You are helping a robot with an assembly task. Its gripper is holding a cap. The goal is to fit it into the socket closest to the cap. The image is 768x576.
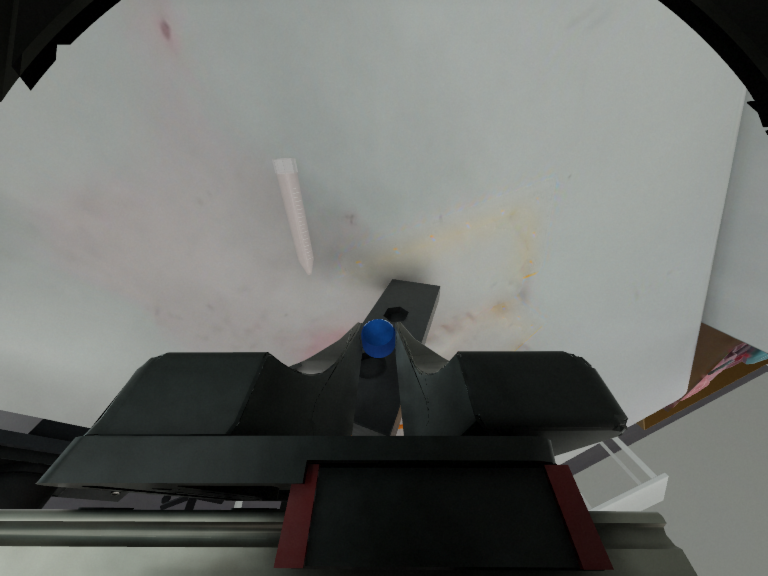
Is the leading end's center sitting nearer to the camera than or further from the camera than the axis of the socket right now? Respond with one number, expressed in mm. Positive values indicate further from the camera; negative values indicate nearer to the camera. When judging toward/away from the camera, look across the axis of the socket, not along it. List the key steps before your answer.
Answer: Leading end at [378, 342], socket at [369, 364]
Gap along the axis ≈ 24.3 mm
Pushed straight in, it lands at [381, 367]
Its miss has a component of 4.5 px nearer to the camera
Scale that way ≈ 1.15 px/mm
Offset = 4.5 / 1.15 = 3.9 mm
Final answer: -3.9

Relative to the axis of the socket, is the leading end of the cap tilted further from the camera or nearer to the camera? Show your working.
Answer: Leading end at [378, 342]
10 mm back along its center line: [378, 334]
If it were straight, that would be at [377, 330]
The difference has a component of 3.0 px nearer to the camera
At about 1.13 px/mm, that's 3.0 / 1.13 = 2.7 mm
Its rear end leans asin(2.7 / 10) = 16° that way, so its leading end points further from the camera
Final answer: further

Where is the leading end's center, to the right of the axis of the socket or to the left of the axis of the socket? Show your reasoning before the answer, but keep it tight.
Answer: Leading end at [378, 342], socket at [369, 364]
Gap along the axis ≈ 24.3 mm
Pushed straight in, it lands at [381, 367]
Its miss has a component of 11.3 px to the right
Scale that way ≈ 1.42 px/mm
Offset = 11.3 / 1.42 = 8.0 mm
Final answer: right
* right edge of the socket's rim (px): [386, 362]
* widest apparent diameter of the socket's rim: 33 px
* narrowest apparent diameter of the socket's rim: 27 px
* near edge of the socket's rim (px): [370, 378]
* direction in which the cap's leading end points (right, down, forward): [0.03, 0.67, 0.74]
